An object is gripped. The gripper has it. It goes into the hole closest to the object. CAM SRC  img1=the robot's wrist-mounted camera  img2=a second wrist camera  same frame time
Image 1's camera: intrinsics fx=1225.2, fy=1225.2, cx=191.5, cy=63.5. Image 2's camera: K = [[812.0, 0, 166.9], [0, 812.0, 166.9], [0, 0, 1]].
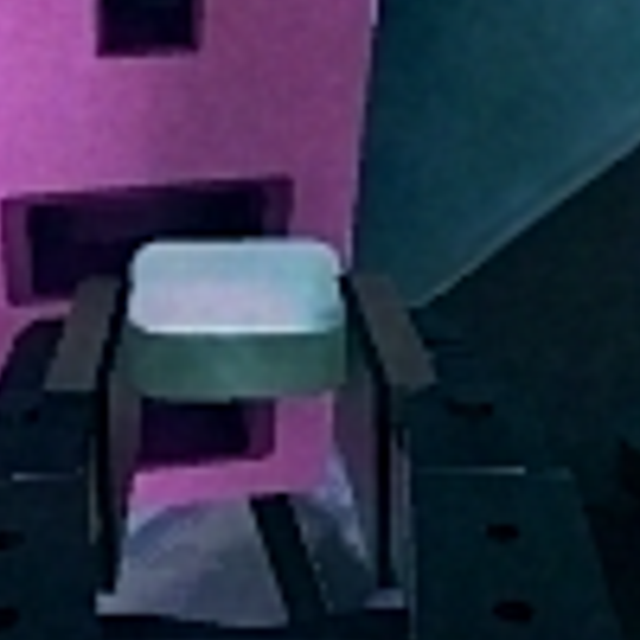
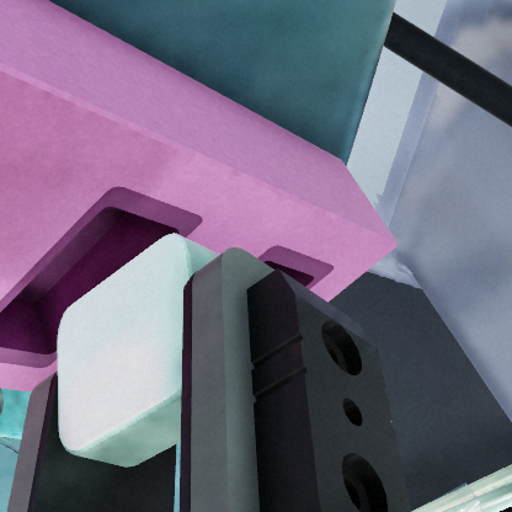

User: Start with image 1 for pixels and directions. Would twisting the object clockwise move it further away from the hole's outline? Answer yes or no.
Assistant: No
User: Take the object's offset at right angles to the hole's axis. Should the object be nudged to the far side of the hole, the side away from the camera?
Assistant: No
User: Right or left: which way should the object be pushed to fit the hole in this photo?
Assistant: It should be pushed to the left.
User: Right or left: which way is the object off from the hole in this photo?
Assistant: It's off to the right.
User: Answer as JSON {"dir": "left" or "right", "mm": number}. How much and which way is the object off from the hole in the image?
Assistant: {"dir": "right", "mm": 10.5}
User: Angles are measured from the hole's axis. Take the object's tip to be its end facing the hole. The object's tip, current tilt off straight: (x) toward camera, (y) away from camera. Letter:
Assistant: y
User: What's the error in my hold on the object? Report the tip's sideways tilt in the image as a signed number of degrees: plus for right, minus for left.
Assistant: 8°
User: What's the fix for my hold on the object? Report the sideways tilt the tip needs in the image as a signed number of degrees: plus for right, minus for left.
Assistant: -8°
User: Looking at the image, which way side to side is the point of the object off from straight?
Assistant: Right
